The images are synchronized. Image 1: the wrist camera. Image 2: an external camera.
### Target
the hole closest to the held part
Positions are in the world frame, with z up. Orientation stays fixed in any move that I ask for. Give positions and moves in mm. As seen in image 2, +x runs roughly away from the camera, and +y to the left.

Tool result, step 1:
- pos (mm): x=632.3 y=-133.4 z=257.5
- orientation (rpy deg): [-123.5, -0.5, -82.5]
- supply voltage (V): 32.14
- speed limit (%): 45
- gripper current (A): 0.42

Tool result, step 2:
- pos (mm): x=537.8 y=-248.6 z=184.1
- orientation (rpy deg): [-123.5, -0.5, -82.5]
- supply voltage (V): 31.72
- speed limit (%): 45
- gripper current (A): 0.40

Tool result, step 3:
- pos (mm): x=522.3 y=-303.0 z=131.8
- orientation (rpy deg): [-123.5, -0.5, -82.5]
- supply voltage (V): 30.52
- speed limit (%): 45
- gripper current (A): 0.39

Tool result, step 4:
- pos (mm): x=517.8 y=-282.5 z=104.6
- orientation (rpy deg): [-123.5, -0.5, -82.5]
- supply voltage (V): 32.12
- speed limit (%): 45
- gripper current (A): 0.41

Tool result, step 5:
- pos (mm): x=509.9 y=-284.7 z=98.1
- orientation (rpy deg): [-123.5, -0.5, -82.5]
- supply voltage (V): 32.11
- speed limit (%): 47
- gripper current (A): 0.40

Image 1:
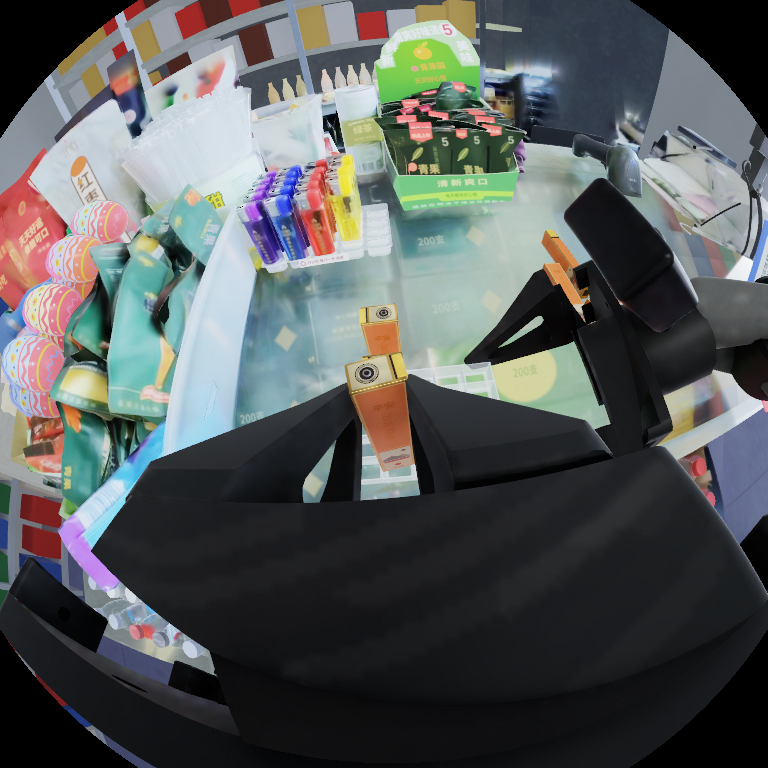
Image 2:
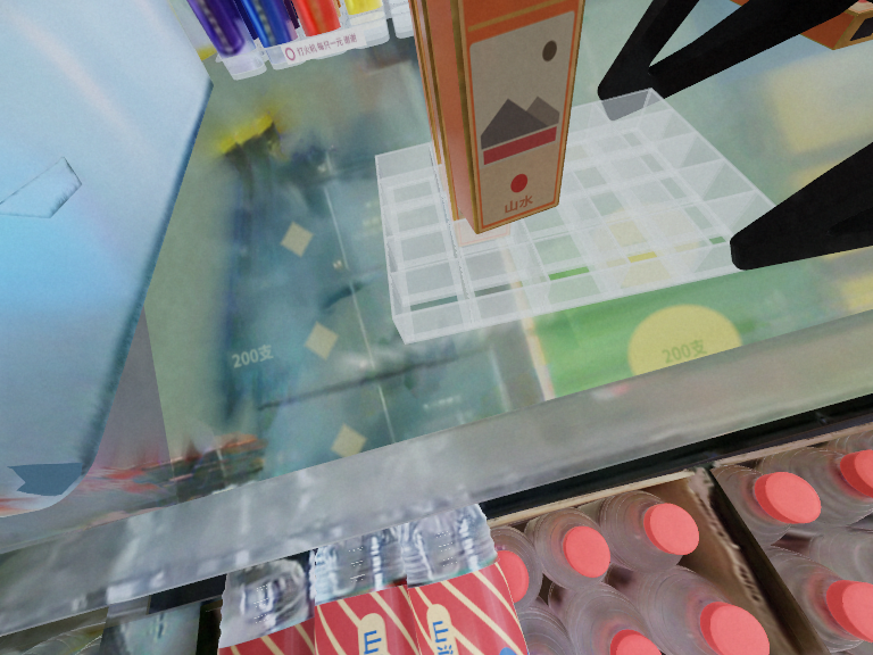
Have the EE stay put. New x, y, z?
x=509.9 y=-284.7 z=98.1

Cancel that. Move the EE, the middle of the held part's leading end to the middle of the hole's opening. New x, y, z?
x=510.4 y=-284.3 z=78.1

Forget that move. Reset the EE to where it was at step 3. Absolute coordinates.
x=522.3 y=-303.0 z=131.8
